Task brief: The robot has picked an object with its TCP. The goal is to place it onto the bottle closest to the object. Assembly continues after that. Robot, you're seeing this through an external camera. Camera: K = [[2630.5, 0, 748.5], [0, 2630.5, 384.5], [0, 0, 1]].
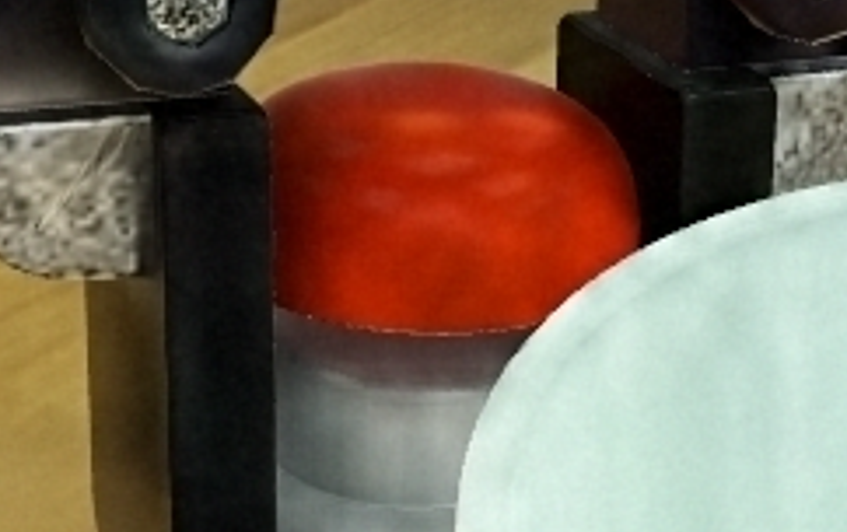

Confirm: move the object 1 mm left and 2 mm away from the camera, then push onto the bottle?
Not yet. Tilt the object's upper end 8° towards the camera, pivoting on its bottom. Then make that move, and push it straight on.
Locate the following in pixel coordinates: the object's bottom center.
(425, 253)
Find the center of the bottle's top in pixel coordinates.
(412, 309)
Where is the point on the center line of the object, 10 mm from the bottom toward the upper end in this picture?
(429, 117)
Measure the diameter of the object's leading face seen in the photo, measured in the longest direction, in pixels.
428 px
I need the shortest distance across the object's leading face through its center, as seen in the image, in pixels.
157 px
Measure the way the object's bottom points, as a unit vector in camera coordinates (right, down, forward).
[-0.08, 0.91, 0.41]
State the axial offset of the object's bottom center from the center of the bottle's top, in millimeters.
6 mm
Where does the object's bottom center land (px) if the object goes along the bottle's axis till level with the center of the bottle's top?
(420, 326)
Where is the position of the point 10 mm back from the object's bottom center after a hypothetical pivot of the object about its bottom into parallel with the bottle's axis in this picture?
(432, 125)
